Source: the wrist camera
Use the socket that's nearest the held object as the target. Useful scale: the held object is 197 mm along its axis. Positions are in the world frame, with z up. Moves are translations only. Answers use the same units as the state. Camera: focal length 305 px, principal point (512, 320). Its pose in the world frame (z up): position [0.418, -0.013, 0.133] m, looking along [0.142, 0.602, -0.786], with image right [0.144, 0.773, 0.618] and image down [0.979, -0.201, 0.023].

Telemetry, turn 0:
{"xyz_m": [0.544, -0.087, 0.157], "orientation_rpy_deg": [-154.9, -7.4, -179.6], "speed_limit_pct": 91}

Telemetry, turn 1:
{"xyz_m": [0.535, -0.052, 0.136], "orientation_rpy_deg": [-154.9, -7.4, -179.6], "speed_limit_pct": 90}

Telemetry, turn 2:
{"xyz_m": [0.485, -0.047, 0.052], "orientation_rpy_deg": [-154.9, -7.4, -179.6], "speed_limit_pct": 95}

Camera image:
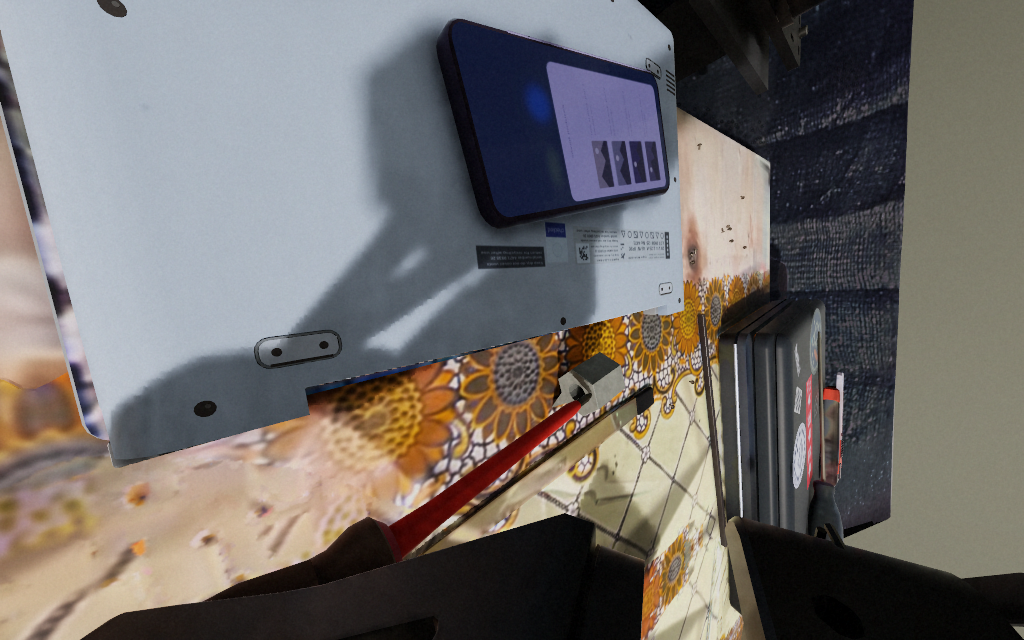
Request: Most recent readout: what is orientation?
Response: [-154.9, -7.4, -179.6]

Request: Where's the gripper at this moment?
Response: [0.485, -0.047, 0.052]

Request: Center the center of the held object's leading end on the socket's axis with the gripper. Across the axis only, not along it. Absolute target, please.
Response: [0.487, -0.047, 0.042]
